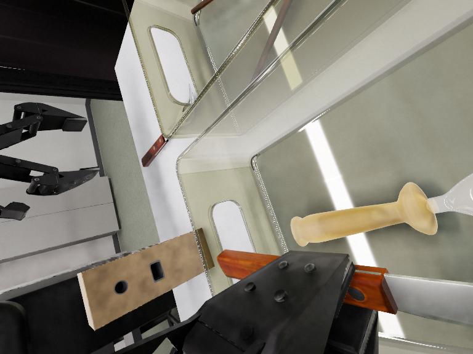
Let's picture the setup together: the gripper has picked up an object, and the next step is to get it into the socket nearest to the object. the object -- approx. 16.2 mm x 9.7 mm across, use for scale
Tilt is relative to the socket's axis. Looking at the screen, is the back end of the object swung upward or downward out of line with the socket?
downward
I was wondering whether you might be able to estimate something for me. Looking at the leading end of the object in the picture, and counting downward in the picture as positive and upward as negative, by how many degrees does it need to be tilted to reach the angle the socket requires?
+9°
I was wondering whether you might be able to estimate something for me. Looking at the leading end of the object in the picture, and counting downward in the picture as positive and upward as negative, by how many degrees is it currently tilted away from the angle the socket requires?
-9°
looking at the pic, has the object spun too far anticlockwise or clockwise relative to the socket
anticlockwise
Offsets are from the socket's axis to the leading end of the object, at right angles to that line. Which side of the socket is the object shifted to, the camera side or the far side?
The far side, 2.1 mm.
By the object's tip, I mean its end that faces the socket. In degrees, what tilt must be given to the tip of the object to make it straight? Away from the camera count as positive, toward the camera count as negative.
-2°
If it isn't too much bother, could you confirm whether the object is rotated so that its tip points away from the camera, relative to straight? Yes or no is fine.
Yes
